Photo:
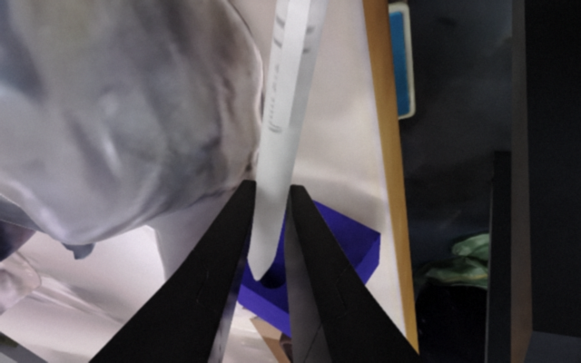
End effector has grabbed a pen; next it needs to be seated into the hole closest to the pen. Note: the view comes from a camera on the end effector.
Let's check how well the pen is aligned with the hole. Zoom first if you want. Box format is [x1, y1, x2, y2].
[180, 210, 320, 350]
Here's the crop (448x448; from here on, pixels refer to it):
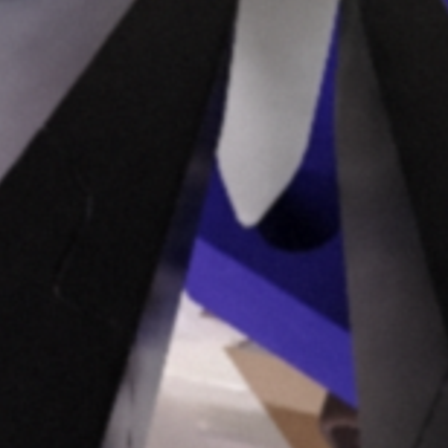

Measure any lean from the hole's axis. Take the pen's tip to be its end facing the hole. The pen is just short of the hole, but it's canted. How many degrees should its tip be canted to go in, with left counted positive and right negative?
-13°

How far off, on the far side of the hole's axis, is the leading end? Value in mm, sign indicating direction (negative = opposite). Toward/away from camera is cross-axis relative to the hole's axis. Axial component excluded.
-4.8

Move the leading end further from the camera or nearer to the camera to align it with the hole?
Further

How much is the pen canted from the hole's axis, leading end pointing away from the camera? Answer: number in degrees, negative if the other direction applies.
5

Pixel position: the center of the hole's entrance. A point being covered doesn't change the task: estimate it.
x=299, y=210

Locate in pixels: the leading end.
x=246, y=227

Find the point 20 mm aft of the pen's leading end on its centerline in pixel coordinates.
x=260, y=145

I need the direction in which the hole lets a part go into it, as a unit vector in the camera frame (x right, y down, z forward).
[0.11, 0.64, 0.76]

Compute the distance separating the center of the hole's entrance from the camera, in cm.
20.4 cm

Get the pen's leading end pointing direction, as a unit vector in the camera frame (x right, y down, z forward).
[-0.13, 0.62, 0.78]

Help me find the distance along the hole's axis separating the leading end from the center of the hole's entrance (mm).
8.3

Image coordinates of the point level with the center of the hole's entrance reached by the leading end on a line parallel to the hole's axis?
x=257, y=258

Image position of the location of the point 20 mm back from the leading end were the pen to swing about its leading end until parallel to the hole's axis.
x=217, y=141

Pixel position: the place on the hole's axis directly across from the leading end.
x=290, y=177
